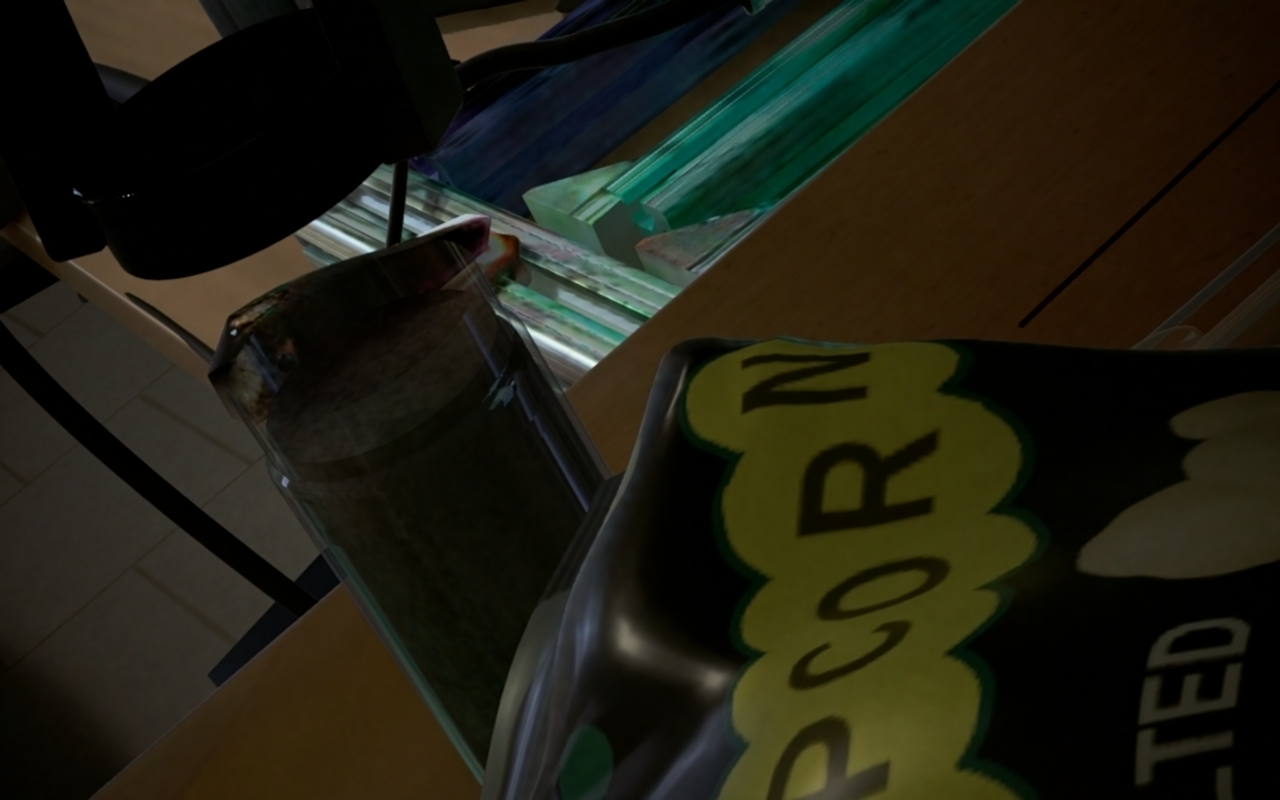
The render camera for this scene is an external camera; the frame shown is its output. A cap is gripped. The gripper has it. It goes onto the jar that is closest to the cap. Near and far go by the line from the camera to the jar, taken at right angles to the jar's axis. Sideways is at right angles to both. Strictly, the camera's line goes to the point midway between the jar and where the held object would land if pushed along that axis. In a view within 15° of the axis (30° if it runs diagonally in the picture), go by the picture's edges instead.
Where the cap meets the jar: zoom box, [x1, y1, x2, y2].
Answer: [0, 30, 590, 620]
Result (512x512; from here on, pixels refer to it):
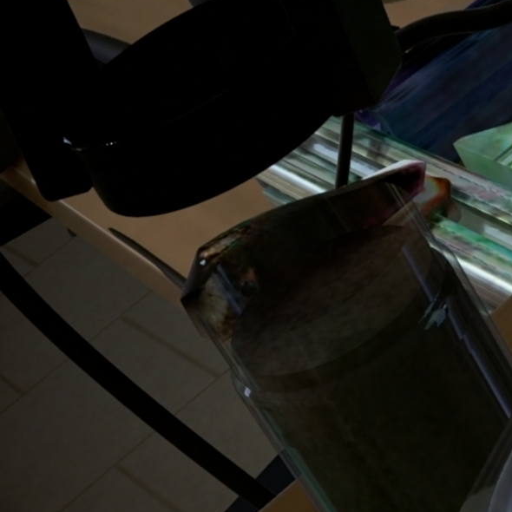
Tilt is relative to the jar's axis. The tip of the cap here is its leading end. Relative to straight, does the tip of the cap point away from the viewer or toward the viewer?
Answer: toward
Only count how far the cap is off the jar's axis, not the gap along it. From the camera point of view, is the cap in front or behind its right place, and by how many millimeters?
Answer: Behind, 1.7 mm
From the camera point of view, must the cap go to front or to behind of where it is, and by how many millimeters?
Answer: To front, 1.7 mm
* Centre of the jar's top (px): [330, 297]
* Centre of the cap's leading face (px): [229, 128]
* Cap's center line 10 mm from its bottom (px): [196, 75]
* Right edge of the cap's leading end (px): [353, 54]
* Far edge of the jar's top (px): [302, 253]
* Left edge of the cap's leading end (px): [104, 204]
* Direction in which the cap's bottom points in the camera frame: [0.42, 0.76, 0.50]
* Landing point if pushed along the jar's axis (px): [331, 290]
